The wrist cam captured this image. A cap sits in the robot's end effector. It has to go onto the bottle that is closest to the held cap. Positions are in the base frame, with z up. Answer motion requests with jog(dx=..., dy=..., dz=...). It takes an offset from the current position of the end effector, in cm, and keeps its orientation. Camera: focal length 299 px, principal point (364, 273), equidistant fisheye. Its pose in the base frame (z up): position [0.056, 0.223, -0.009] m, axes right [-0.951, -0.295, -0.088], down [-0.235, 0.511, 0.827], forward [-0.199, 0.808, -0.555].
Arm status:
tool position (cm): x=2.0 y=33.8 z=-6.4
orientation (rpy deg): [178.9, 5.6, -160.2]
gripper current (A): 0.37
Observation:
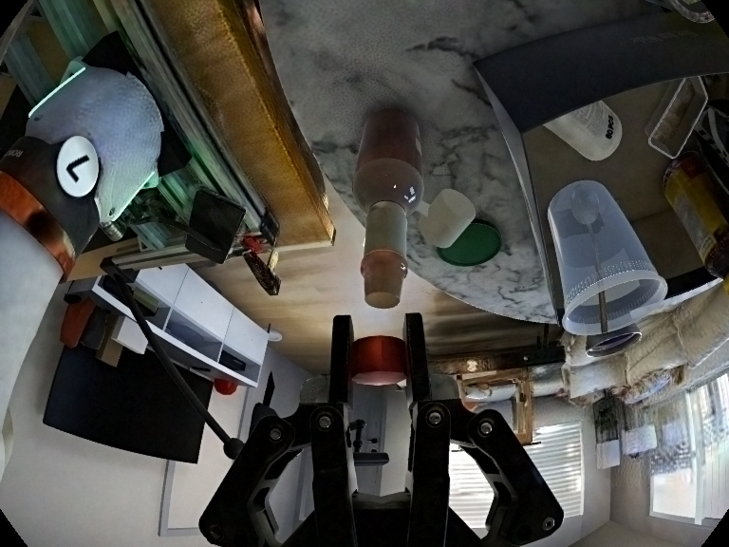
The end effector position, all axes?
x=2.0 y=33.8 z=-6.4
